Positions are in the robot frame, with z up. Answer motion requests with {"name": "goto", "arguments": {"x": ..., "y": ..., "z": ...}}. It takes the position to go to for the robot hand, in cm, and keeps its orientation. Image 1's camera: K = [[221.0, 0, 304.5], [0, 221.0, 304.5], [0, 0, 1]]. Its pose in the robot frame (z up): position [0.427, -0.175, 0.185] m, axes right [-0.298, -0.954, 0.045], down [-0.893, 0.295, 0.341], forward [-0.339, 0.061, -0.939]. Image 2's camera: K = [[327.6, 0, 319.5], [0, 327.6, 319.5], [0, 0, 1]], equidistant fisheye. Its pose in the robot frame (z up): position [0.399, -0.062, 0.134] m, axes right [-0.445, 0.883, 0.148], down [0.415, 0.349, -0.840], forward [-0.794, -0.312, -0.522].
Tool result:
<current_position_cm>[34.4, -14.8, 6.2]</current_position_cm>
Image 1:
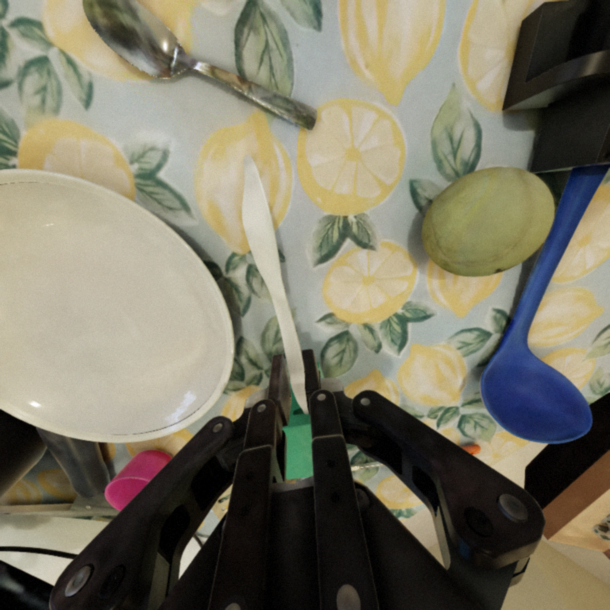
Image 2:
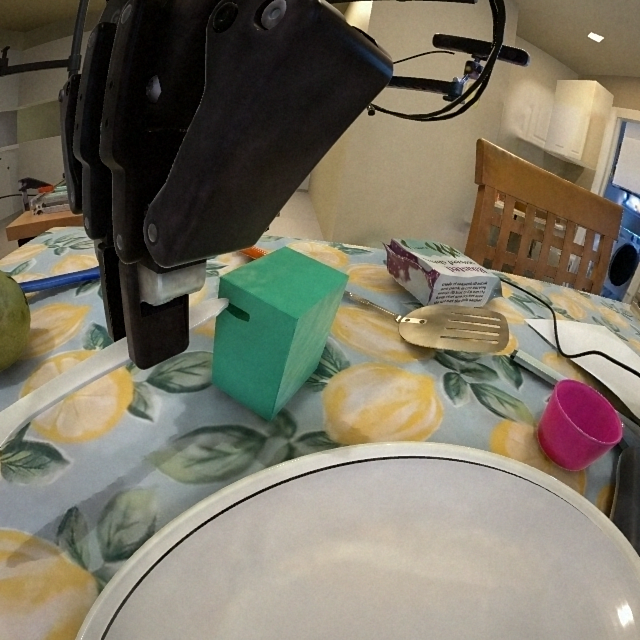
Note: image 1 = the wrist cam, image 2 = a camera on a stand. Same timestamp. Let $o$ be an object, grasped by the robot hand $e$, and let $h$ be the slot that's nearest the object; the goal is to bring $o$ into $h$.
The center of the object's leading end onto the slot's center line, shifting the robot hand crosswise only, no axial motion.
{"name": "goto", "arguments": {"x": 34.4, "y": -14.4, "z": 5.7}}
